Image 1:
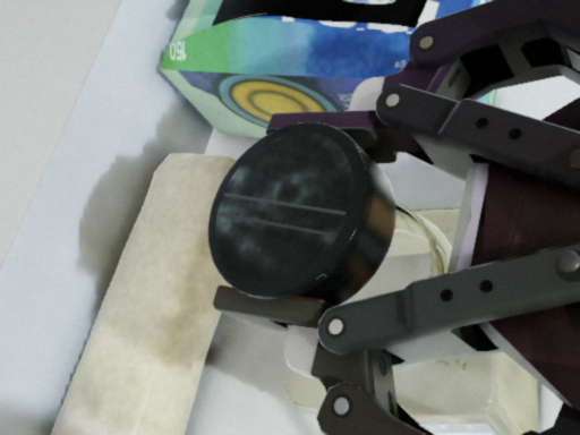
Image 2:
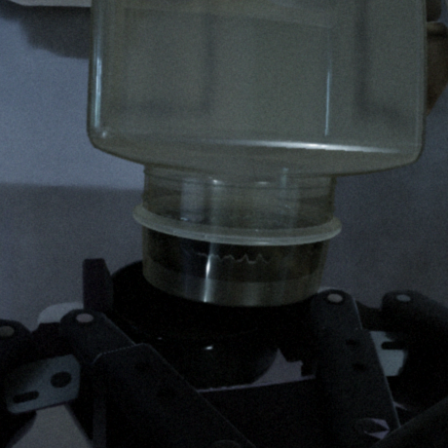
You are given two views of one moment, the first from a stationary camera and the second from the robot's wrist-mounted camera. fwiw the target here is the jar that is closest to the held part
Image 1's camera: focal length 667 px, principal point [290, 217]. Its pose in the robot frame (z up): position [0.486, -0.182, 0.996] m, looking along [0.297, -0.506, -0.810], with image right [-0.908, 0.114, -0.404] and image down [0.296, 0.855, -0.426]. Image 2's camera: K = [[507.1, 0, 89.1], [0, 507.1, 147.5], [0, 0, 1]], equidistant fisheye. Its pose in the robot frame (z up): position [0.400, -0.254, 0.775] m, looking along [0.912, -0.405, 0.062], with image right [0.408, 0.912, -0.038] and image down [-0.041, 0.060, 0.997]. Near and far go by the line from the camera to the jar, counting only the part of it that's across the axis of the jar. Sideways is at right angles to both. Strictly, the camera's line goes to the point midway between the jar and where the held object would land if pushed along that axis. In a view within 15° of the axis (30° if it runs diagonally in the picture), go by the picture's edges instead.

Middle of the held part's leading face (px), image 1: [315, 229]
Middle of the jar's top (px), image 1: [356, 266]
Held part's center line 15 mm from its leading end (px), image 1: [288, 210]
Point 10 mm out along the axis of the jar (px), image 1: [345, 253]
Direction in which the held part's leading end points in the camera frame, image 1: [0.54, 0.39, 0.75]
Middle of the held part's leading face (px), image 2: [194, 290]
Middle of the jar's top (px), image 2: [231, 275]
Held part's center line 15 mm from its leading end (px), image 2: [190, 332]
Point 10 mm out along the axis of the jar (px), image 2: [227, 309]
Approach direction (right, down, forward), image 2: [0.04, -1.00, -0.06]
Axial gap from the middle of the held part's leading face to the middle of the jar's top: 8.6 mm
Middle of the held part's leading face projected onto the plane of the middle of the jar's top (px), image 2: [196, 262]
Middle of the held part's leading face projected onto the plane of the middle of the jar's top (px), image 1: [325, 240]
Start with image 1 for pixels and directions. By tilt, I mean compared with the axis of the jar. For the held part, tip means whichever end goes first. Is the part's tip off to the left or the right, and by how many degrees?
The right, 7°
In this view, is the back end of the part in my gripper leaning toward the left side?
Yes
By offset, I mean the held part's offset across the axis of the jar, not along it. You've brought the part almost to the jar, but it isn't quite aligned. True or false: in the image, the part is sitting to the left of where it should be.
True
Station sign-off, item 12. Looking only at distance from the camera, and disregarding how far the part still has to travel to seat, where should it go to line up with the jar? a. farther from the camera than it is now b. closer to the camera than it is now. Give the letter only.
b
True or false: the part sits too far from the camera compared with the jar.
True
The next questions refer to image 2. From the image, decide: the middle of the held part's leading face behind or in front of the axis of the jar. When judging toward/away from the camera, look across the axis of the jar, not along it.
Behind
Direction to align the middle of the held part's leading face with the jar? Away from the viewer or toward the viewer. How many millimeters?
Toward, 10.3 mm
